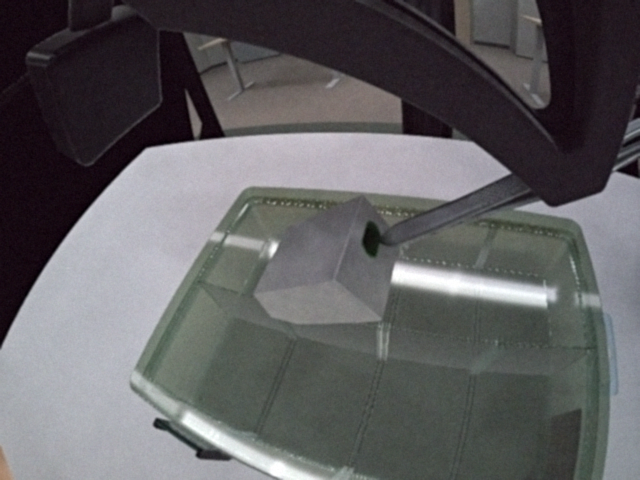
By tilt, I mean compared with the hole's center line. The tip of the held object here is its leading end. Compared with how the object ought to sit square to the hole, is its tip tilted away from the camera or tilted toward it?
Away from the camera
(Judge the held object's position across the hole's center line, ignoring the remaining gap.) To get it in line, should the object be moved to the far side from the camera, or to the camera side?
To the camera side, 2.2 mm.
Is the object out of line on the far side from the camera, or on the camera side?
On the far side from the camera, 2.2 mm.
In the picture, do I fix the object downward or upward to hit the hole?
Fix it upward in the picture.
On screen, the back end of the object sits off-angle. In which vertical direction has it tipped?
Up
